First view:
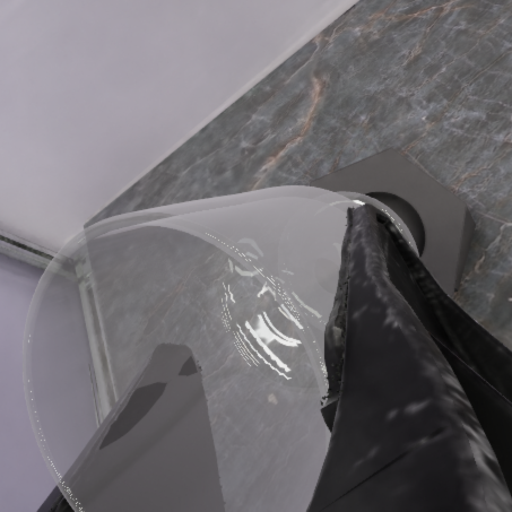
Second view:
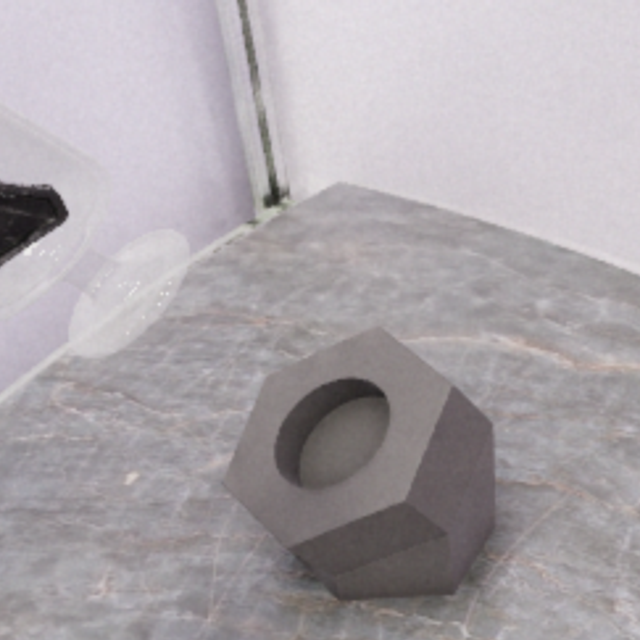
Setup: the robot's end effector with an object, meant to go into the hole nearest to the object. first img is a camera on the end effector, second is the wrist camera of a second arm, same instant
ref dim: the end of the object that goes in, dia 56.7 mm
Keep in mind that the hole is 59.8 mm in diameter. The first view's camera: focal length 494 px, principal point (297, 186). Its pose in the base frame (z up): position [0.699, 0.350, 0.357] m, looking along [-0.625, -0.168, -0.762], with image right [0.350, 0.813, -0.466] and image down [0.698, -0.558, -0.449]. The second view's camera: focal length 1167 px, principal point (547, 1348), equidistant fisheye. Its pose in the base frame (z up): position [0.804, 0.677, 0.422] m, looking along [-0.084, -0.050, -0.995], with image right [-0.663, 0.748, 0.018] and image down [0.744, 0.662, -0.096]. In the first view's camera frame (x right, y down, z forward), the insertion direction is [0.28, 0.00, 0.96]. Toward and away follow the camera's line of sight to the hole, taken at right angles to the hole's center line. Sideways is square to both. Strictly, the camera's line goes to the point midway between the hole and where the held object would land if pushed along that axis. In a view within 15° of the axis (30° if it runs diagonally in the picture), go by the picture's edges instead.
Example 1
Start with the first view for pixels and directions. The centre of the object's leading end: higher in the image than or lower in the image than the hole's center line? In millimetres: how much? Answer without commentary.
higher, 4.0 mm

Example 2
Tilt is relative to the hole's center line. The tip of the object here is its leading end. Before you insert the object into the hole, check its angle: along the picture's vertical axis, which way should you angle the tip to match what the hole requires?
Down

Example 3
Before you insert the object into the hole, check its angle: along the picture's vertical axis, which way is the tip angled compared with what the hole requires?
Up

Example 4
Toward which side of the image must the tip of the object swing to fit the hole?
Left

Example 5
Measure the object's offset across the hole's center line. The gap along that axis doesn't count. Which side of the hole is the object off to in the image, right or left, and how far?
Right, 5.4 mm

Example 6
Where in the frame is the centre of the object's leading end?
(347, 263)

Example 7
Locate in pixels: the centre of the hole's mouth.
(378, 236)

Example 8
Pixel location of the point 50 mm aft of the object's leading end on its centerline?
(296, 300)

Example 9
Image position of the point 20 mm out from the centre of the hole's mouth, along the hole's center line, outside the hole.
(374, 239)

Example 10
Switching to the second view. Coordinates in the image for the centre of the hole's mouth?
(330, 432)

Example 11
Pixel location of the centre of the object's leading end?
(132, 295)

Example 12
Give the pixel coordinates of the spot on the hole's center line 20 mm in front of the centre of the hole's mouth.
(306, 415)

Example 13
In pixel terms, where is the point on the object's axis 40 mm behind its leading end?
(49, 247)

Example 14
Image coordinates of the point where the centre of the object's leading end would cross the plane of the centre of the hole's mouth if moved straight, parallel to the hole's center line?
(340, 436)

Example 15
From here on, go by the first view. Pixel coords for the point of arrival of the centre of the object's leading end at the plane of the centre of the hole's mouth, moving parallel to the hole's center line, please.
(387, 230)

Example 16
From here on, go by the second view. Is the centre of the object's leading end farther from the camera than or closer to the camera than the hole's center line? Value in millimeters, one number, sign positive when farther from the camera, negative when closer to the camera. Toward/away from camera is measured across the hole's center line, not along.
-6.6
